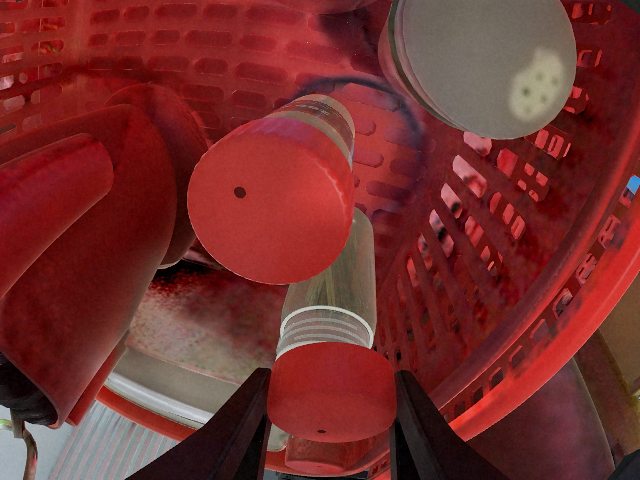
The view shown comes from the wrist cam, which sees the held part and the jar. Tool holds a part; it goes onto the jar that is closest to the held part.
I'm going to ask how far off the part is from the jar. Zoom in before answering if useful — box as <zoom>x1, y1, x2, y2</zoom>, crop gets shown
<zoom>200, 220, 450, 470</zoom>
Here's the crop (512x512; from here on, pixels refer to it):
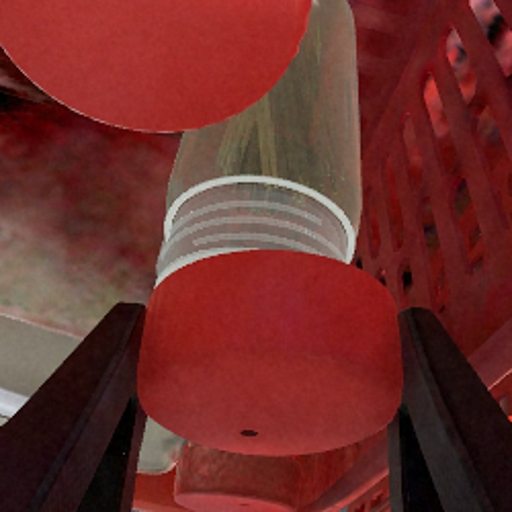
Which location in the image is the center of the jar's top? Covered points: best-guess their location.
[249, 311]
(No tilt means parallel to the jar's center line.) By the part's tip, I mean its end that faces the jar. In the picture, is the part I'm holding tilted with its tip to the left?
Yes
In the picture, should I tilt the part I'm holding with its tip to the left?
No
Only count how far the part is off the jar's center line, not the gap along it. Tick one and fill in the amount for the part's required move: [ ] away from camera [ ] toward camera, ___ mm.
Away from camera, 2 mm
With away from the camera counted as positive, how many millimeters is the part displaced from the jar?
-2 mm
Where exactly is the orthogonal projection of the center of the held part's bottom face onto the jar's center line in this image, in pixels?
[246, 329]
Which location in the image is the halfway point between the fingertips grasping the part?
[271, 330]
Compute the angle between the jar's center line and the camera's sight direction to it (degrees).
58 deg
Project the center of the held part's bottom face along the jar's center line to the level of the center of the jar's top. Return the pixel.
[274, 307]
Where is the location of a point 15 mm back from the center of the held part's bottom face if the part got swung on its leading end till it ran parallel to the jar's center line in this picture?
[262, 404]
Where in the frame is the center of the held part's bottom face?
[272, 326]
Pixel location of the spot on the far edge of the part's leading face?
[263, 381]
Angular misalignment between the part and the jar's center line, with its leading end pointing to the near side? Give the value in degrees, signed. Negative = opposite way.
-2
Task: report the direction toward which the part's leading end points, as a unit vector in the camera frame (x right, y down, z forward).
[0.06, -0.52, 0.85]
